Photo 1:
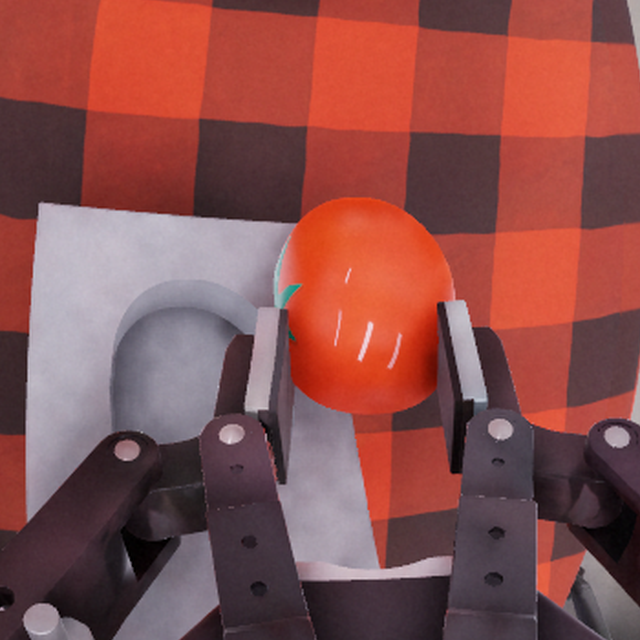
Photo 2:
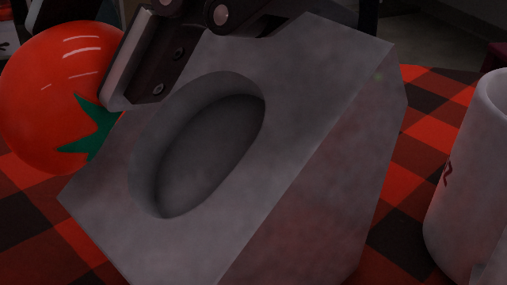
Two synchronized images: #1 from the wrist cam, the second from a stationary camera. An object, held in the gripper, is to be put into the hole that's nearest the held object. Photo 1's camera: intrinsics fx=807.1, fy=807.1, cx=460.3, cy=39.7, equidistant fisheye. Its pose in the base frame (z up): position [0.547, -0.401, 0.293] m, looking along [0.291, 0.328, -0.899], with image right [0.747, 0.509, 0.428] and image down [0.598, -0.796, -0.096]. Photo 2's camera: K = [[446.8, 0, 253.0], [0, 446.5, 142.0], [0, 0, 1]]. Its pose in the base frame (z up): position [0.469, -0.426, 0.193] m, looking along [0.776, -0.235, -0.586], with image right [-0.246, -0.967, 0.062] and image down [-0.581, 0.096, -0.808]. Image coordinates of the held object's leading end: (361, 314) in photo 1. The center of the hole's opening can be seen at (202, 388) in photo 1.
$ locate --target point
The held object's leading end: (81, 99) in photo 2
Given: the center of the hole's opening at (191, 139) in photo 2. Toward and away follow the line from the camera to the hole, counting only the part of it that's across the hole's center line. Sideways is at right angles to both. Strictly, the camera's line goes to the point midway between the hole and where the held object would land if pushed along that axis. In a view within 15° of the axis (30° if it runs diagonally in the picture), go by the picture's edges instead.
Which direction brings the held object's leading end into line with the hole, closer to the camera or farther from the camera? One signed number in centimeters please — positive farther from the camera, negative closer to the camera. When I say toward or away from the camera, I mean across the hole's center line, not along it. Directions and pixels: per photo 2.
-3.83
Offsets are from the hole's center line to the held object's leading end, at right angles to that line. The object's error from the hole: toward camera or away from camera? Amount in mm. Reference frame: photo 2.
Away from camera, 38.3 mm.
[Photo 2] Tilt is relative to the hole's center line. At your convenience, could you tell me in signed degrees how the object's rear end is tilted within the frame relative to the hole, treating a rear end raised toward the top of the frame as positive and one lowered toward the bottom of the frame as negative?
-14°
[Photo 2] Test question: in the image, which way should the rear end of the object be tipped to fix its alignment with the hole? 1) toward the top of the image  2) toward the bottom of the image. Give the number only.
1
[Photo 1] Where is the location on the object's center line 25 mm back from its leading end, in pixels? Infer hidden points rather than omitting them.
(378, 246)
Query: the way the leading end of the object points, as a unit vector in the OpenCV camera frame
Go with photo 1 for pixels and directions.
[-0.24, 0.84, 0.49]
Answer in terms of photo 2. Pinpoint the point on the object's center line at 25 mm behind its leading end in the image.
(21, 80)
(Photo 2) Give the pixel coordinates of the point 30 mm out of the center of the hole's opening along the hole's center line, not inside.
(142, 99)
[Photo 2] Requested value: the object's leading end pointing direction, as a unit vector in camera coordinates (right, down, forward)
[0.46, 0.17, 0.87]
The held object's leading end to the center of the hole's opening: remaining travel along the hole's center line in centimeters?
1.95 cm
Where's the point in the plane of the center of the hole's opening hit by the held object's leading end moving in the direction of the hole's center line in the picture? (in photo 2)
(115, 122)
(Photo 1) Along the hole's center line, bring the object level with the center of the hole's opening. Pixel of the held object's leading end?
(340, 344)
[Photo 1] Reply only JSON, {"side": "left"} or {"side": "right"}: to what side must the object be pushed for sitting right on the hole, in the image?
{"side": "left"}
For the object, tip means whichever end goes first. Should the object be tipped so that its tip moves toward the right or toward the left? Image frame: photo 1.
Its tip should move toward the left.
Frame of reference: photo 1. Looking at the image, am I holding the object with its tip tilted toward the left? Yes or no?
No
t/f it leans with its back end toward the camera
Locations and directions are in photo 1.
false
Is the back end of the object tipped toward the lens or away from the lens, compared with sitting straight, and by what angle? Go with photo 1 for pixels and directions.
Away from the lens, 9°
